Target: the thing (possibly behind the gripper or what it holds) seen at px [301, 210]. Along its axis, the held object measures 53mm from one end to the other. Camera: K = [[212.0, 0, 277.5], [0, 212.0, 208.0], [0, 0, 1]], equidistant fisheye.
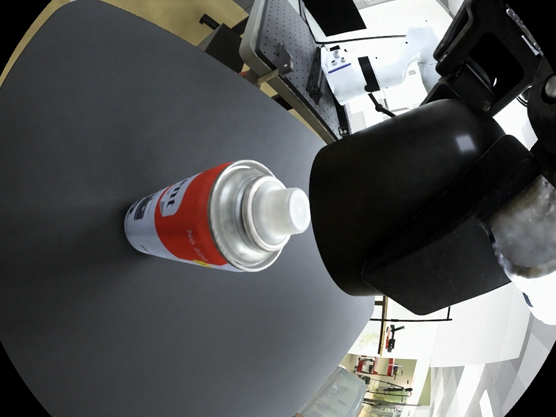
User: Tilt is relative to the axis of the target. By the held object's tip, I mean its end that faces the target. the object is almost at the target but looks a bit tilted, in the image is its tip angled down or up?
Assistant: its tip is angled down.
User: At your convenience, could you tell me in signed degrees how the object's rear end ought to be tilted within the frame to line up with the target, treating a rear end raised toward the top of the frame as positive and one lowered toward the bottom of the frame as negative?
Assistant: -7°
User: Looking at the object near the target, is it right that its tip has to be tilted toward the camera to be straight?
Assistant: Yes
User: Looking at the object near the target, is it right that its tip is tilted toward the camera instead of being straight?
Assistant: No
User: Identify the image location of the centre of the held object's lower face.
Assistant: [356, 217]
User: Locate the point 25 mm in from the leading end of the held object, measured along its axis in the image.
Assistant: [428, 200]
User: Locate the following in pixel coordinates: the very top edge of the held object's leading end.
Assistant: [339, 146]
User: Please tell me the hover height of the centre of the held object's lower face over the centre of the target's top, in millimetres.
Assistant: 21.3 mm
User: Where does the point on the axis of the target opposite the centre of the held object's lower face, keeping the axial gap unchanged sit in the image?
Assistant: [355, 204]
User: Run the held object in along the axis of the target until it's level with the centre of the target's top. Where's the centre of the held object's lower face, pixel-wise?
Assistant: [302, 222]
